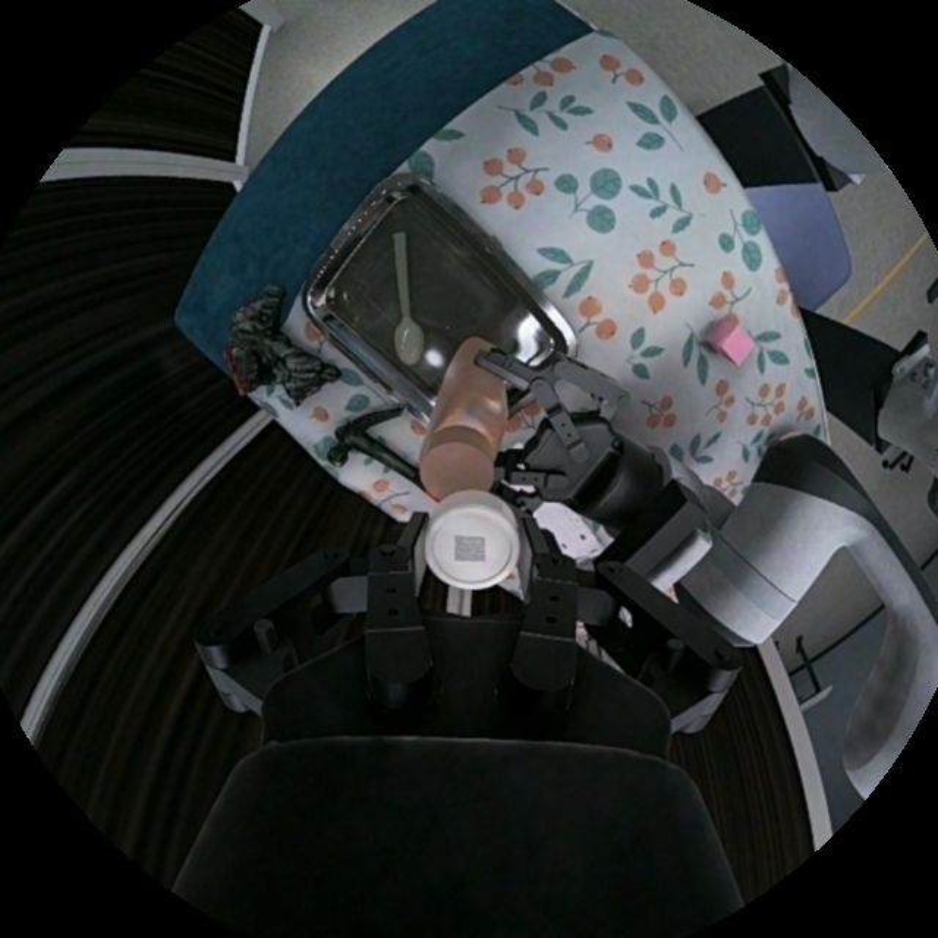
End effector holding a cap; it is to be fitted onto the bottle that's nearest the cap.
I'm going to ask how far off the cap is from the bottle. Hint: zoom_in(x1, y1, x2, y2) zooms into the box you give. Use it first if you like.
zoom_in(360, 360, 600, 600)
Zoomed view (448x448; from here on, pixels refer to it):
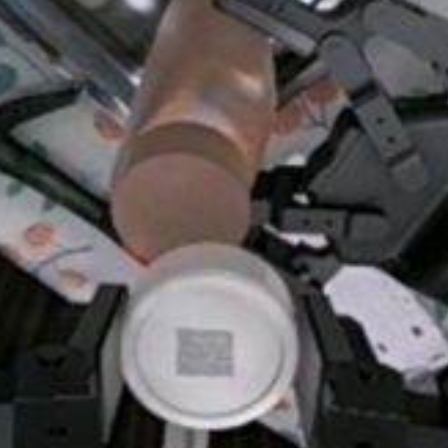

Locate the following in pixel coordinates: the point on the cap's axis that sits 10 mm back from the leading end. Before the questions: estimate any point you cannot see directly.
(209,340)

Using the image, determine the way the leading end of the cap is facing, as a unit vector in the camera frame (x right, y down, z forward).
[0.02, -0.26, 0.96]

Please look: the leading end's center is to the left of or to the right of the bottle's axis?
right

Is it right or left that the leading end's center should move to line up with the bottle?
left

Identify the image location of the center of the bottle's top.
(180,215)

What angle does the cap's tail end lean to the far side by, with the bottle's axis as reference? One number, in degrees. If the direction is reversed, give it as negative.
-19

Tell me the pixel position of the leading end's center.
(209,321)

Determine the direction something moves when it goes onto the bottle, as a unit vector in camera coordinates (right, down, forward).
[0.05, -0.56, 0.83]

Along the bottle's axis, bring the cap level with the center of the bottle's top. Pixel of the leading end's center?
(213,259)

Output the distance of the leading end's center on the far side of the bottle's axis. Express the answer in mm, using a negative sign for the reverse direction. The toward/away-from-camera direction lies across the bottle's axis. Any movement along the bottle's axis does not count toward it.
14

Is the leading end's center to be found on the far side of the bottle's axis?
yes

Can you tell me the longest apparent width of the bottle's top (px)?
139

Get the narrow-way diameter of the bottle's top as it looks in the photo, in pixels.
114

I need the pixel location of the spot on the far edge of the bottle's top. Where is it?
(175,269)

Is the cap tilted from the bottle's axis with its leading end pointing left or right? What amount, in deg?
0°
